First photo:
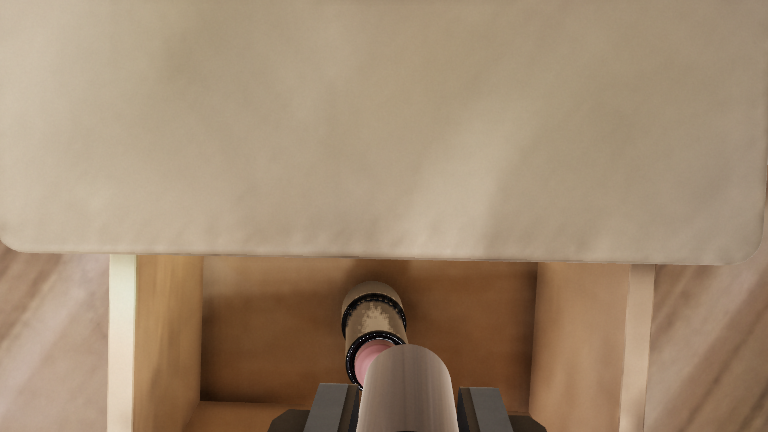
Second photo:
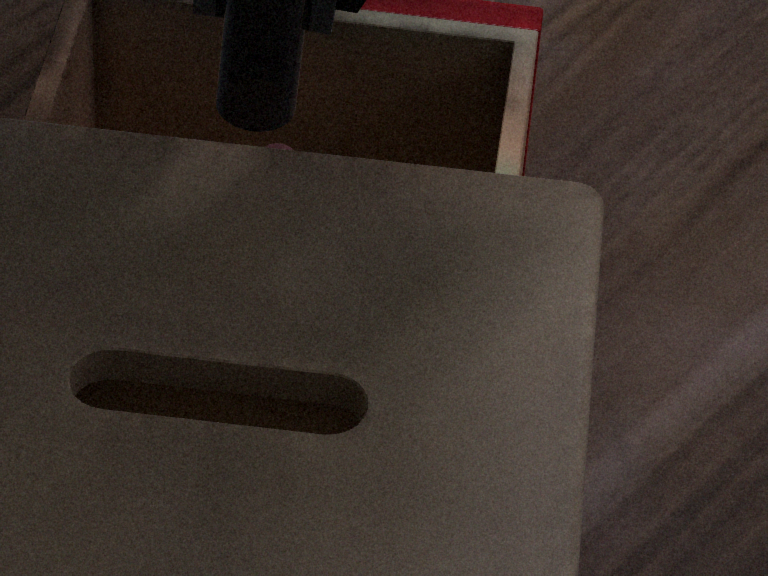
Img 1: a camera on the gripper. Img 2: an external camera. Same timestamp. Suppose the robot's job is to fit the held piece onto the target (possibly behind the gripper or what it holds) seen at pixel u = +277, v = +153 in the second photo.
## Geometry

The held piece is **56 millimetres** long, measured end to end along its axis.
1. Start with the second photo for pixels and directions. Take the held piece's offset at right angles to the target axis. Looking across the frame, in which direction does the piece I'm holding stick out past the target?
To the left.
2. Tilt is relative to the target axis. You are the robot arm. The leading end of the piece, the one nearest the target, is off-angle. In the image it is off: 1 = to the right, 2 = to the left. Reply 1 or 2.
2
